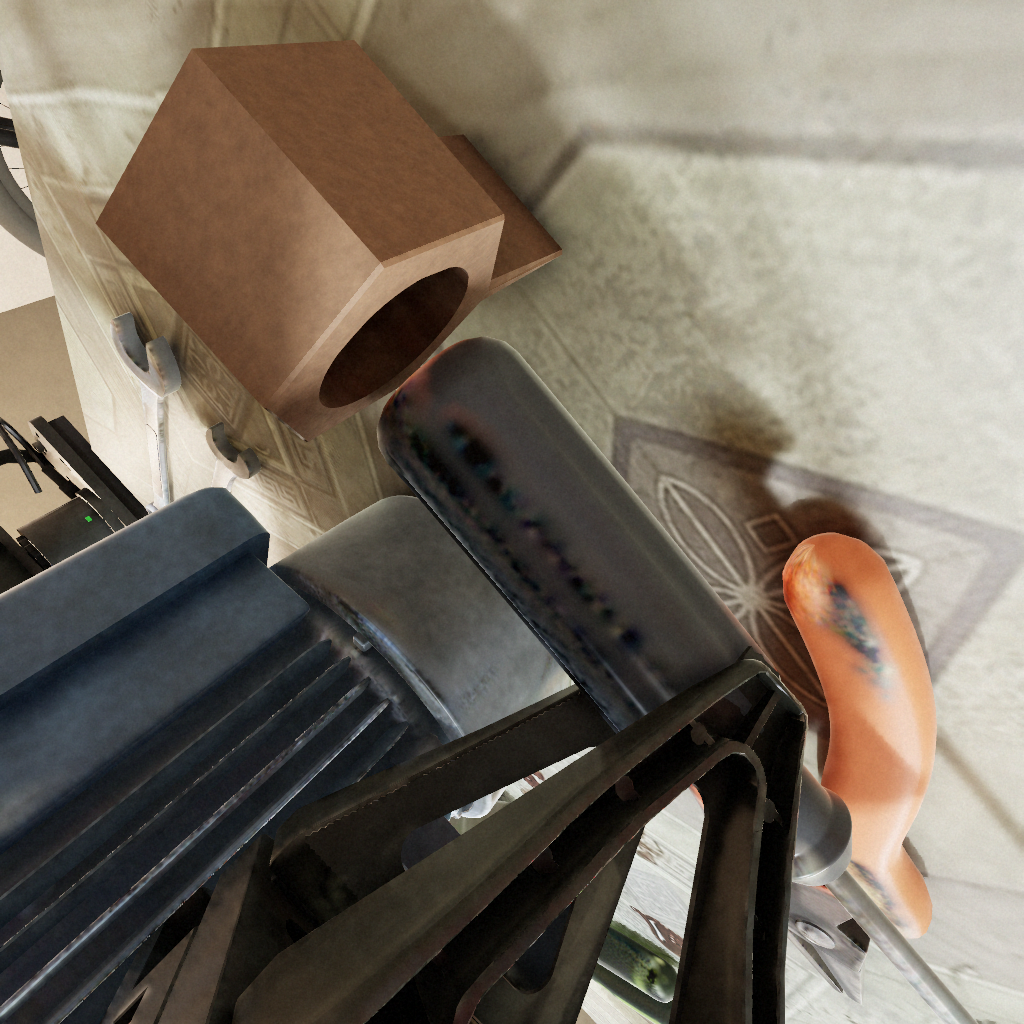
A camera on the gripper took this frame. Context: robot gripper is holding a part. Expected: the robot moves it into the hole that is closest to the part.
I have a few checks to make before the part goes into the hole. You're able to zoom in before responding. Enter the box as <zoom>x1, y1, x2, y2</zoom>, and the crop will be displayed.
<zoom>170, 140, 710, 680</zoom>
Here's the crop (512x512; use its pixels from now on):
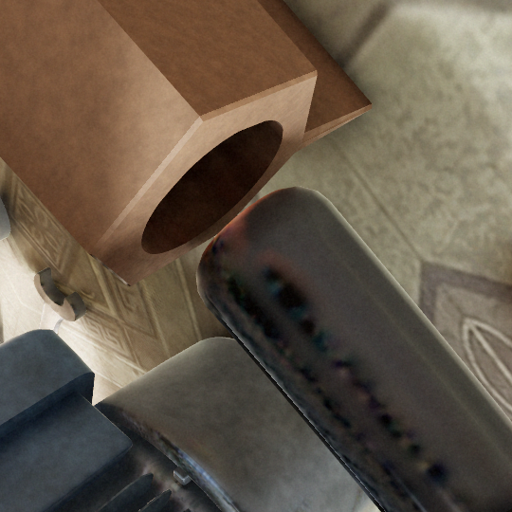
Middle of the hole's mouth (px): (214, 191)
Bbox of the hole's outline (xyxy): [142, 120, 283, 254]
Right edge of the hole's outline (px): (284, 128)
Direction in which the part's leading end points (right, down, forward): [-0.64, -0.77, -0.05]
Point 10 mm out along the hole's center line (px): (255, 236)
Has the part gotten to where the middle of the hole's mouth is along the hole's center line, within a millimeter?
No
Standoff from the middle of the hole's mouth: 6.1 mm
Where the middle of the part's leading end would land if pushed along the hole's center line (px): (219, 198)
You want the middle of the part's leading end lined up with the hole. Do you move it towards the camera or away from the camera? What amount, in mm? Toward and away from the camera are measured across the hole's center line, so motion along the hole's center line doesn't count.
Towards, 5.1 mm
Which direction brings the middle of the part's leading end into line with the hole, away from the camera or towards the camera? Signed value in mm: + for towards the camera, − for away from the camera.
5.1
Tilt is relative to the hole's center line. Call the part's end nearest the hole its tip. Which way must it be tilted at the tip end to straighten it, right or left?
left
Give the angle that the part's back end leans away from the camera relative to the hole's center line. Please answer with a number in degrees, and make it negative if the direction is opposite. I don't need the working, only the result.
0
